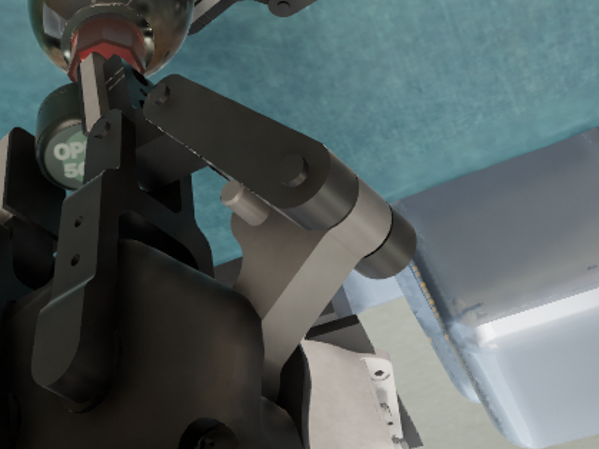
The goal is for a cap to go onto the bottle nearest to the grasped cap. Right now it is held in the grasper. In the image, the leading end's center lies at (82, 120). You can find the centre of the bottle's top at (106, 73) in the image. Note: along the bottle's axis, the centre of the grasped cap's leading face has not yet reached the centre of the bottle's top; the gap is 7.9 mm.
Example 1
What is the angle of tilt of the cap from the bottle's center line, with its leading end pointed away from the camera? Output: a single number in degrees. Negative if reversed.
1
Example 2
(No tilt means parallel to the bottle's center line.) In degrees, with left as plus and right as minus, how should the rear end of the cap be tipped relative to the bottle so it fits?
+6°
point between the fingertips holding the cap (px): (70, 124)
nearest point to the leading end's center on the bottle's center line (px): (105, 86)
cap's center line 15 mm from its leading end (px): (85, 149)
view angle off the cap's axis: 35°
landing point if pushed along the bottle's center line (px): (84, 106)
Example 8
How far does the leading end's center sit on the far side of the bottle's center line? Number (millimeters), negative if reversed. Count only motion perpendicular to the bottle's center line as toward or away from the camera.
13.5
